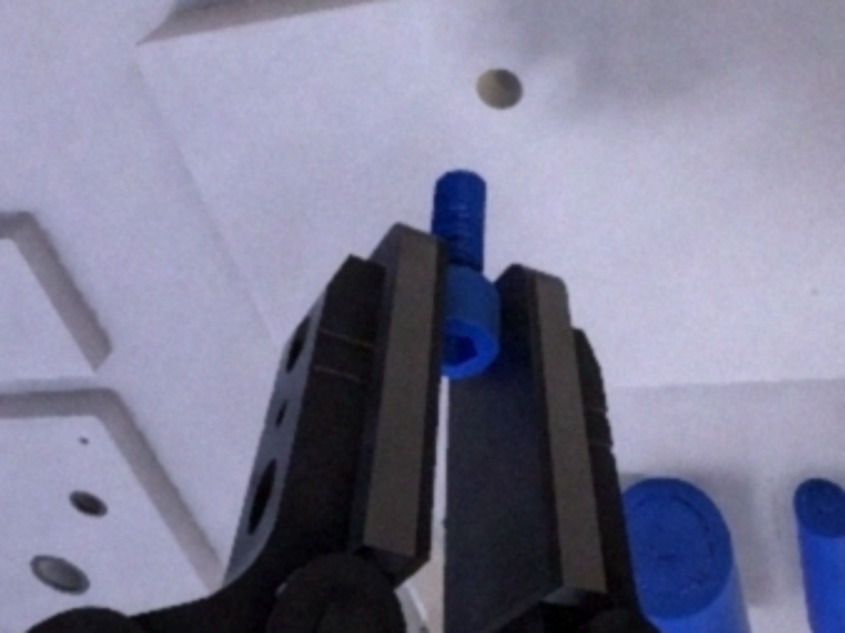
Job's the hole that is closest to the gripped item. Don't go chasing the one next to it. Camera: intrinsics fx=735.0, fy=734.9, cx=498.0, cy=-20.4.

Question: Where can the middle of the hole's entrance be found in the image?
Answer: (499, 89)
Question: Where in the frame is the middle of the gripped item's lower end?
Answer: (460, 185)
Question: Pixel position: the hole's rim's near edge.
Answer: (505, 70)
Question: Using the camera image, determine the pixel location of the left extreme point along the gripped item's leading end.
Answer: (435, 181)
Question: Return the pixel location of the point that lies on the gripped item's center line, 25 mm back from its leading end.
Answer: (449, 327)
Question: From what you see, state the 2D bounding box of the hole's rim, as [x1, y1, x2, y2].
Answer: [476, 69, 522, 109]
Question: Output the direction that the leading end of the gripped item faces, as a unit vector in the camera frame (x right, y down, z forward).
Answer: [0.02, -0.52, 0.86]
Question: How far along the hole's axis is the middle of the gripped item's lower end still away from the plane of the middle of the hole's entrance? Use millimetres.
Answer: 27.2 mm
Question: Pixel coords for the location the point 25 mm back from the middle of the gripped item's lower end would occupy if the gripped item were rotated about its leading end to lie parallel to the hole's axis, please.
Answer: (423, 308)
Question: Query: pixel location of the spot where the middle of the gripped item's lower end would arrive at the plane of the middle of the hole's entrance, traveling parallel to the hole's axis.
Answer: (488, 95)
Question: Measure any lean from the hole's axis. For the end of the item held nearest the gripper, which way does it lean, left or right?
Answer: right
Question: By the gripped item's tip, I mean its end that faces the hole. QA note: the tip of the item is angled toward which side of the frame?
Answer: Left
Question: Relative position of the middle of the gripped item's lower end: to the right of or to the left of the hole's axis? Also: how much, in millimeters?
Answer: Left, 1.8 mm
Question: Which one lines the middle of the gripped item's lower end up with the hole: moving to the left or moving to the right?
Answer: Right
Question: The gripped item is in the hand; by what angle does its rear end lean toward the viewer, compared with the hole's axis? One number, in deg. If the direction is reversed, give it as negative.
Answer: -6
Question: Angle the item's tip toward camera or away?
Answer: away
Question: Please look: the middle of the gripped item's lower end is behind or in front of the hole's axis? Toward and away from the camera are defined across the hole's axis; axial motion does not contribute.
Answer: Behind
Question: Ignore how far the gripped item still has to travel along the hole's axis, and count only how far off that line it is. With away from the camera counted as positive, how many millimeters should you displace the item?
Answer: -2.1 mm
